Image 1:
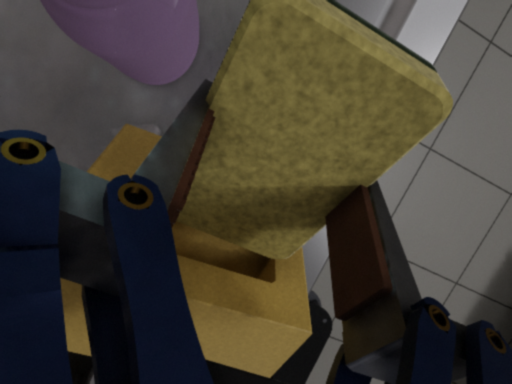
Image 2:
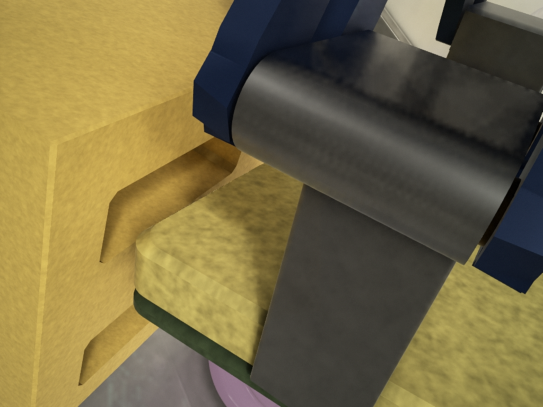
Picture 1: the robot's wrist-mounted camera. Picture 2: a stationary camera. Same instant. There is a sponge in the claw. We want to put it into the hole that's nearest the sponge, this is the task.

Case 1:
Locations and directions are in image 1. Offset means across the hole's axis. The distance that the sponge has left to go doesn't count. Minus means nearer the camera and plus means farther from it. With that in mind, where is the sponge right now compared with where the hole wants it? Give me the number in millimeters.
+6.4 mm
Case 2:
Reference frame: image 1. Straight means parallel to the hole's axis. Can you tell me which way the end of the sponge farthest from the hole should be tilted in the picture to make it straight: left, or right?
Left
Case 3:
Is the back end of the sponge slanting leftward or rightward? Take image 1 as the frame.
It slants rightward.
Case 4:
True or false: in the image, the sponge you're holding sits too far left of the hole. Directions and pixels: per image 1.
False
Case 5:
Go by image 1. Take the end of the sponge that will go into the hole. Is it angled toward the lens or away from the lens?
Away from the lens
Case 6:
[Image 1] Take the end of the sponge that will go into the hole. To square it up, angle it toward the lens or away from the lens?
Toward the lens
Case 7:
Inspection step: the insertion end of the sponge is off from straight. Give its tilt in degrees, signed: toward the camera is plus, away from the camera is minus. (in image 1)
-9°
